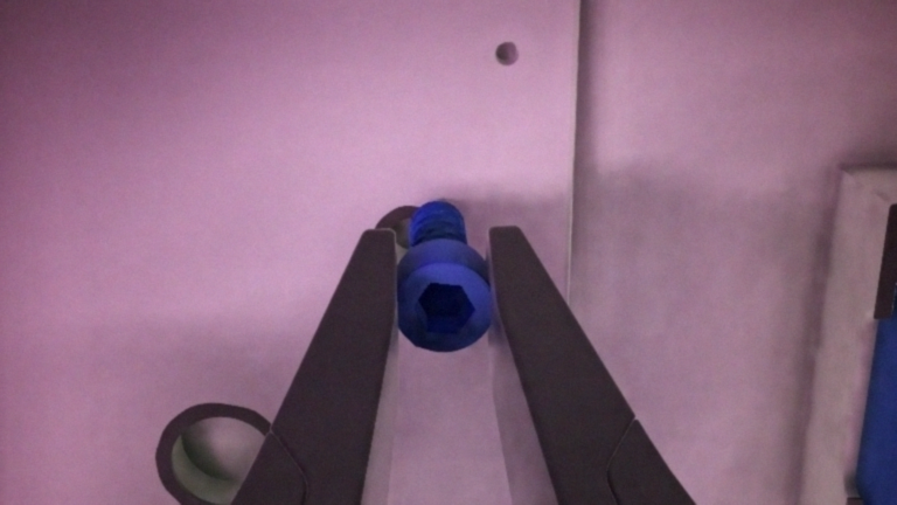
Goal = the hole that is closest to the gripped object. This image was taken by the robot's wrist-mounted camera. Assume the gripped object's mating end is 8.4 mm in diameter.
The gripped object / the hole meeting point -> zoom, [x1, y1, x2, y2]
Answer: [340, 160, 520, 340]
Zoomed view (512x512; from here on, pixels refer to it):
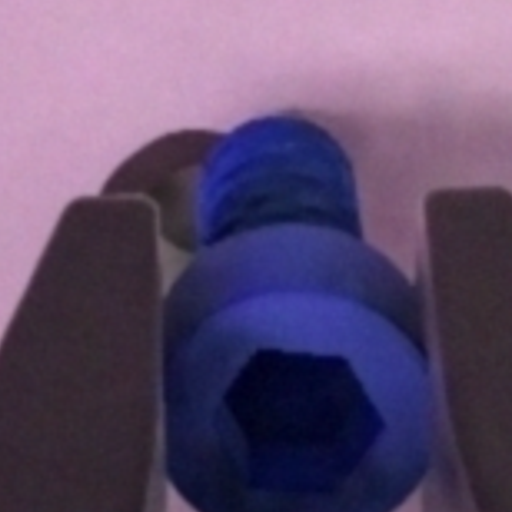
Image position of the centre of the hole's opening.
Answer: (212, 241)
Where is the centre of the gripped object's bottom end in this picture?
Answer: (276, 184)
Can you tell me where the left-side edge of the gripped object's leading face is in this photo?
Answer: (196, 185)
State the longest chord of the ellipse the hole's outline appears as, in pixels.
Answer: 165
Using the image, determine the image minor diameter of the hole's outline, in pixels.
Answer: 154
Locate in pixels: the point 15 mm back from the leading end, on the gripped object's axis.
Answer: (279, 300)
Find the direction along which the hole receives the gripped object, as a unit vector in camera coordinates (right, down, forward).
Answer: [-0.02, -0.35, 0.94]
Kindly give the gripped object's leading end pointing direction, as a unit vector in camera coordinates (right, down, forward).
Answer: [-0.02, -0.40, 0.92]
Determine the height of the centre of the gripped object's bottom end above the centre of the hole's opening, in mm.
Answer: 1.0
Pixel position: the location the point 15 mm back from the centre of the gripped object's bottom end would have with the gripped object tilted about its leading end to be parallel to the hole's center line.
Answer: (280, 284)
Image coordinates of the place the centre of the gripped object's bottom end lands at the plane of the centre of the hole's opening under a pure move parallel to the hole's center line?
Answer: (275, 178)
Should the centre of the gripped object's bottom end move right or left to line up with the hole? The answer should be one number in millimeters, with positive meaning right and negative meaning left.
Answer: -3.4
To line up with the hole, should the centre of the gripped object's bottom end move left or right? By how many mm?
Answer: 3.4 mm left
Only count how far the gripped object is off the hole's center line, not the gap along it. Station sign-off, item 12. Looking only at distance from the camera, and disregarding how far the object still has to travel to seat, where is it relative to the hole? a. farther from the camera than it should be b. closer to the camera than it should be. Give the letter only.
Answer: b
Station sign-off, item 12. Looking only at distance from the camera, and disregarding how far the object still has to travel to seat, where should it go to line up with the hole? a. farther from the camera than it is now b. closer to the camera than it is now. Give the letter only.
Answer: a
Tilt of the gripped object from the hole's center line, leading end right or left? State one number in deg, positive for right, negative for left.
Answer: 0
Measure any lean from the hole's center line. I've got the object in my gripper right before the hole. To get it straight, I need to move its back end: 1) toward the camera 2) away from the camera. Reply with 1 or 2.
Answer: 1
